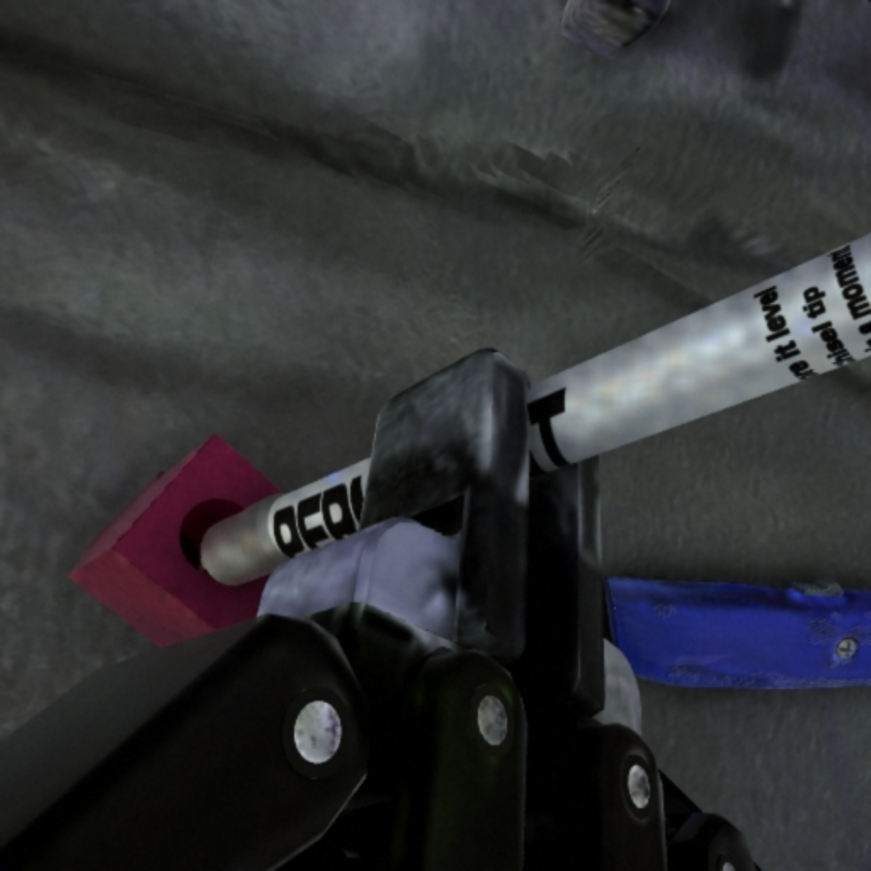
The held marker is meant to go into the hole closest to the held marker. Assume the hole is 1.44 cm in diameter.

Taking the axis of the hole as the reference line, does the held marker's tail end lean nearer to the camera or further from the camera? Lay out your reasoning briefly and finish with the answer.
Leading end at (205, 562)
50 mm back along its center line: (400, 484)
If it were straight, that would be at (323, 513)
The difference has a component of 89.7 px further from the camera
At about 6.36 px/mm, that's 89.7 / 6.36 = 14.1 mm
Its tail end leans asin(14.1 / 50) = 16° that way, so its leading end points nearer to the camera
Final answer: Further
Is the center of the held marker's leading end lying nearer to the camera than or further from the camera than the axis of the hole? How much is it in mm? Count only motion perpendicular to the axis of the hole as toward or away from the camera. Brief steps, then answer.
Leading end at (205, 562), hole at (218, 536)
Gap along the axis ≈ 0.0 mm
Pushed straight in, it lands at (205, 562)
Its miss has a component of 22.6 px nearer to the camera
Scale that way ≈ 5.42 px/mm
Offset = 22.6 / 5.42 = 4.2 mm
Final answer: Nearer, 4.2 mm
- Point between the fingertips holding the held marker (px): (490, 420)
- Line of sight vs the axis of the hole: 20°
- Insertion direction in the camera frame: [-0.54, 0.26, 0.80]
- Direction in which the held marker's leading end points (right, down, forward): [-0.73, 0.32, 0.60]
